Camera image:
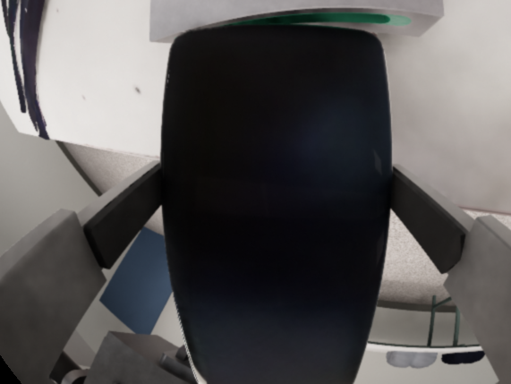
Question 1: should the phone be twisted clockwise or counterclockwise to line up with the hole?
counterclockwise
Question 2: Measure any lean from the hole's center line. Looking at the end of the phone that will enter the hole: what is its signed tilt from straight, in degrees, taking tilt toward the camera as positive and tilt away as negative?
-19.8°
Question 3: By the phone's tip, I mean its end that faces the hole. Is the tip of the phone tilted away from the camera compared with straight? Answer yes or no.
yes
